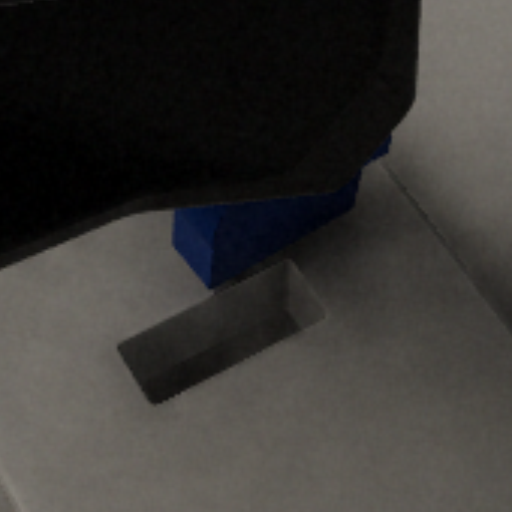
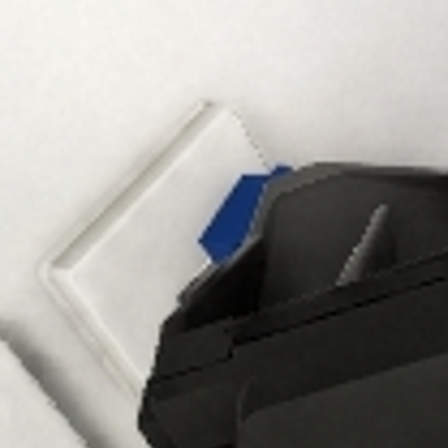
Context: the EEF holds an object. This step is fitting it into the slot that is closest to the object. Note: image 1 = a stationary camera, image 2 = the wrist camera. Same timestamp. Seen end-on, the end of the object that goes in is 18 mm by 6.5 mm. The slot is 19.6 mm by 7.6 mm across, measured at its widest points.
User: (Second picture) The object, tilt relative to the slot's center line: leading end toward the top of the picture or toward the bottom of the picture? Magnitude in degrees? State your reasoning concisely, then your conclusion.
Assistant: Leading end at (228, 217)
10 mm back along its center line: (265, 219)
If it were straight, that would be at (263, 222)
The difference has a component of 3.7 px toward the top of the picture
At about 5.2 px/mm, that's 3.7 / 5.2 = 0.7 mm
Its tail end leans asin(0.7 / 10) = 4° that way, so its leading end points toward the bottom of the picture
Final answer: 4° down

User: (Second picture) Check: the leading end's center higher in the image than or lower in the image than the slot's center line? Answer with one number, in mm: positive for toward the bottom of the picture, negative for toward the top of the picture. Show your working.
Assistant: Leading end at (228, 217), slot at (216, 277)
Gap along the axis ≈ 0.8 mm
Pushed straight in, it lands at (225, 217)
Its miss has a component of 60.7 px toward the top of the picture
Scale that way ≈ 5.04 px/mm
Offset = 60.7 / 5.04 = 12.0 mm
Final answer: -12.0

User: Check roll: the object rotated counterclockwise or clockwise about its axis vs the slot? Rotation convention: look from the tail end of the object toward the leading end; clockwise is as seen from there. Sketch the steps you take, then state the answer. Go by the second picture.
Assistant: Across its leading end, its midline runs from (206, 252) to (250, 184)
Matched to the slot, that would run from (203, 249) to (252, 187)
So it's rolled about 6° counterclockwise
Final answer: Counterclockwise
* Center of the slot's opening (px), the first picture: (223, 330)
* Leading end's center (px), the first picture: (264, 225)
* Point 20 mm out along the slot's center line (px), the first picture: (219, 217)
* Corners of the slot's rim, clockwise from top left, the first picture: (115, 345), (289, 257), (330, 315), (152, 407)
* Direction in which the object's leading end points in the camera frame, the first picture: [-0.07, 0.51, 0.86]
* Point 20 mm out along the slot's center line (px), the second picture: (287, 292)
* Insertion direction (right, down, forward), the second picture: [-0.64, 0.00, 0.77]
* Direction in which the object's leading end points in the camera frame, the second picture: [-0.69, 0.05, 0.73]
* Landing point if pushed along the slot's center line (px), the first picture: (264, 230)

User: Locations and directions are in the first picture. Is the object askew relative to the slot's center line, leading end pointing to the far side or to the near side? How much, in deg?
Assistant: 3° to the near side
